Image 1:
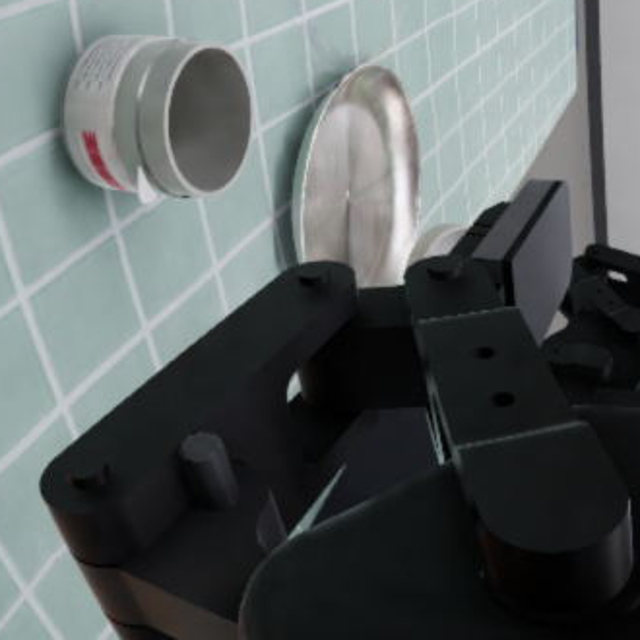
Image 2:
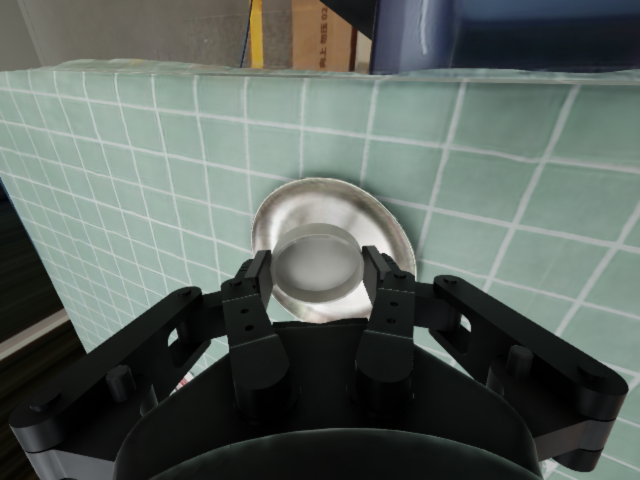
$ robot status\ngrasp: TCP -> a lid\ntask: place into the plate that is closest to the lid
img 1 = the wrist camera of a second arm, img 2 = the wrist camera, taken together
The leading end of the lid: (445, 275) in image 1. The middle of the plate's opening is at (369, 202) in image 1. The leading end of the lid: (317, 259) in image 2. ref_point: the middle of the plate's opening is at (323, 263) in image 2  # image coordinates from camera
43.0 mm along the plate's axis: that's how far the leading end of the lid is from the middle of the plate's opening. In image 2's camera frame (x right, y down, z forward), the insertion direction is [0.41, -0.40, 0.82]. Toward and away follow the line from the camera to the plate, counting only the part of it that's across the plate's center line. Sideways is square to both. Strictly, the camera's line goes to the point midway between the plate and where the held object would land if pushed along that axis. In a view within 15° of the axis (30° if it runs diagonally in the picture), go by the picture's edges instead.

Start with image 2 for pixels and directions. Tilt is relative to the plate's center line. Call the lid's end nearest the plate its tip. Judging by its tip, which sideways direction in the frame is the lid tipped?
Left
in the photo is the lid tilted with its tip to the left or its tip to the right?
left
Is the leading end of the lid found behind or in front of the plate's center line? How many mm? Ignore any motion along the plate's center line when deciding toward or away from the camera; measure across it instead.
32.6 mm in front
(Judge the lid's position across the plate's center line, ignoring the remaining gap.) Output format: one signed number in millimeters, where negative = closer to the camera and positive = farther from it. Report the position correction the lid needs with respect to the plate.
32.6
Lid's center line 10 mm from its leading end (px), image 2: (317, 271)
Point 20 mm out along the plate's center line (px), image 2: (312, 276)
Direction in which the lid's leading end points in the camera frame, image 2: [-0.05, -0.59, 0.81]
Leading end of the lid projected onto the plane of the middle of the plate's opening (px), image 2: (341, 232)
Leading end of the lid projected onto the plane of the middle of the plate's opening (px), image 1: (367, 266)
